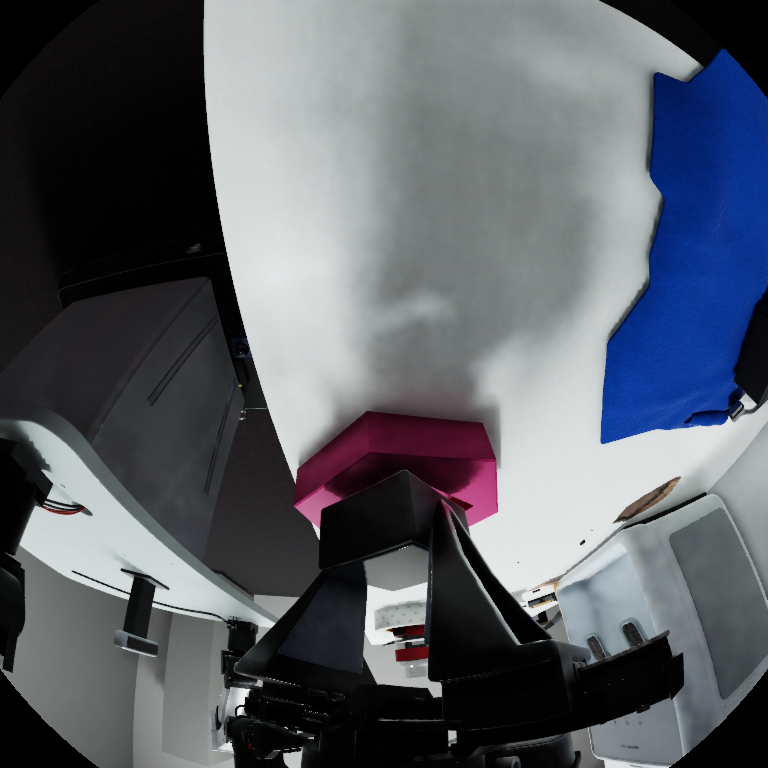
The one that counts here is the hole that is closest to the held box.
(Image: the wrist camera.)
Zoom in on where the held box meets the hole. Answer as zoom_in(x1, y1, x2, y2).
zoom_in(260, 300, 580, 620)
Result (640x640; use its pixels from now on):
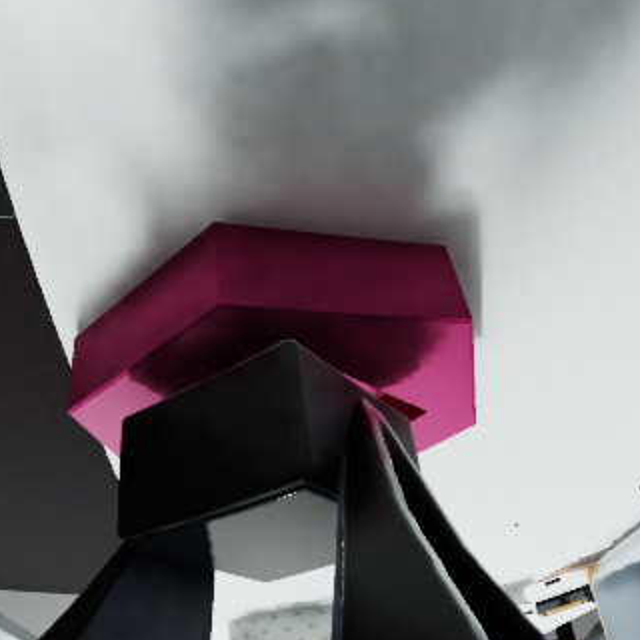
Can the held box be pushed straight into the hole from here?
No. Turn the held box 7.9° counterclockwise, as seen from its rear end. Shift the held box 4.5 mm right and 21.2 mm to the far side. Then guide it straight in.
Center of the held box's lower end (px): [270, 420]
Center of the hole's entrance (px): [289, 427]
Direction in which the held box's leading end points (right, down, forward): [-0.06, -0.63, 0.77]
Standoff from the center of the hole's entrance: 8.1 mm
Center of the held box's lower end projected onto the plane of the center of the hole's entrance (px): [267, 391]
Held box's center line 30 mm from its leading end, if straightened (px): [283, 542]
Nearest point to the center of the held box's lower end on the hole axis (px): [293, 454]
